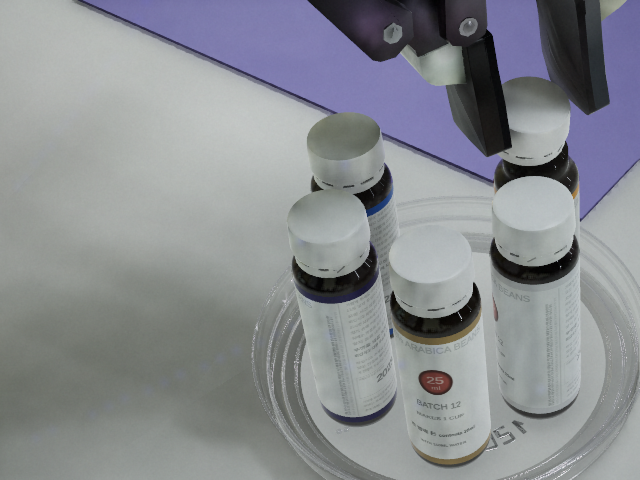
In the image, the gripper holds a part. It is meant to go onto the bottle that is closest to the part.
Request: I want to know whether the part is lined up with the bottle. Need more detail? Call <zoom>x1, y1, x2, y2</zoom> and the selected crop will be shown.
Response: <zoom>450, 90, 610, 250</zoom>
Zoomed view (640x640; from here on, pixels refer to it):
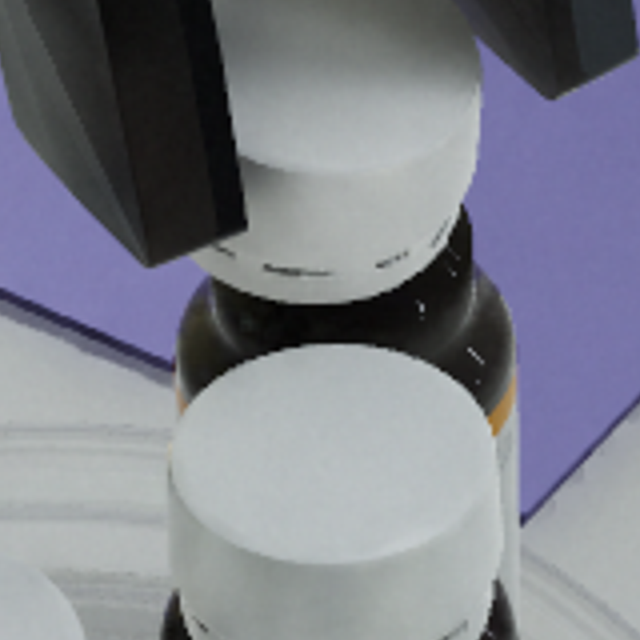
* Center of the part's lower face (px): (307, 191)
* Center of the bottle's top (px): (340, 239)
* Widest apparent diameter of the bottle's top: 265 px
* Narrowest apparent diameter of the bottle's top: 171 px
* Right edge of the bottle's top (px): (473, 233)
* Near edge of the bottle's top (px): (344, 327)
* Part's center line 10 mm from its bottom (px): (318, 92)
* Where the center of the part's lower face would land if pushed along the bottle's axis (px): (310, 273)
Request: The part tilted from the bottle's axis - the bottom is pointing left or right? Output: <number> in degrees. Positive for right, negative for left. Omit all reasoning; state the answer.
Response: -5.7
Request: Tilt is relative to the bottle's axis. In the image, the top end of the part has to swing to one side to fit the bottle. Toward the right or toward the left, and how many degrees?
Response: Toward the left, 5.7°
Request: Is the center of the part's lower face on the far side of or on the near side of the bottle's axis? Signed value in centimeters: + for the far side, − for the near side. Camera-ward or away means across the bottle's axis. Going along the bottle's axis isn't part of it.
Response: -0.35
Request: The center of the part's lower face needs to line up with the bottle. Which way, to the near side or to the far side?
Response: Far side
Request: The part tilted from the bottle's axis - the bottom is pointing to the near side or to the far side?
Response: Far side
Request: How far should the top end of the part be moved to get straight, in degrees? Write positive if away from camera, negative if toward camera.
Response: +7.6°
